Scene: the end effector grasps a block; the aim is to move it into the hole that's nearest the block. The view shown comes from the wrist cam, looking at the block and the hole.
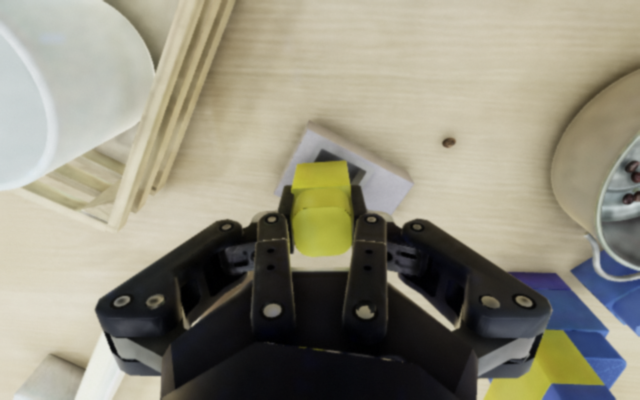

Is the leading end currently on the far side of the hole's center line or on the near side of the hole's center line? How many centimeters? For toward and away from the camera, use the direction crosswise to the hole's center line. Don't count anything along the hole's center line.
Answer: far side, 0.2 cm
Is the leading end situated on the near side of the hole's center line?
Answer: no
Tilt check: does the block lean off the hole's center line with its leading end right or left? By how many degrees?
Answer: 0°
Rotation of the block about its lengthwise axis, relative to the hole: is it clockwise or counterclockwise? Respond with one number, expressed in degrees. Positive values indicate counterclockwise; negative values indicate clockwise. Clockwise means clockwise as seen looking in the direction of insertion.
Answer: 32
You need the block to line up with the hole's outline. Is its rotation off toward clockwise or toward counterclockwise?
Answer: It's off toward counterclockwise.
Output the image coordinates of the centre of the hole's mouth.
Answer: (332, 181)
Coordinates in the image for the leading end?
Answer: (323, 184)
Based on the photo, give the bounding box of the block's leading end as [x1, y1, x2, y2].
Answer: [296, 160, 348, 207]
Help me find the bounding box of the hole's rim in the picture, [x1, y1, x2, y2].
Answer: [298, 148, 367, 210]
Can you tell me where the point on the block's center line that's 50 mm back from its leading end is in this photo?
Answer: (322, 224)
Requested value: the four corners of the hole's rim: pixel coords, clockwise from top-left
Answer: (321, 148), (367, 171), (341, 210), (298, 190)
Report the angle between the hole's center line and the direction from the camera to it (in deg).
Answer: 24°
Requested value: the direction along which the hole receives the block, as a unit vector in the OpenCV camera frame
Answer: [0.01, -0.47, 0.88]
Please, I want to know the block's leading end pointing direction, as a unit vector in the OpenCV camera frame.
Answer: [0.01, -0.44, 0.90]
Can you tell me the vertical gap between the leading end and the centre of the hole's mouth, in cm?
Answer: 0.1 cm
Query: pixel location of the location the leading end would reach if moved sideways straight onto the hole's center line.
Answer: (332, 182)
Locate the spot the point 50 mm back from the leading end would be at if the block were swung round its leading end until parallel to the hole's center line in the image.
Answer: (322, 226)
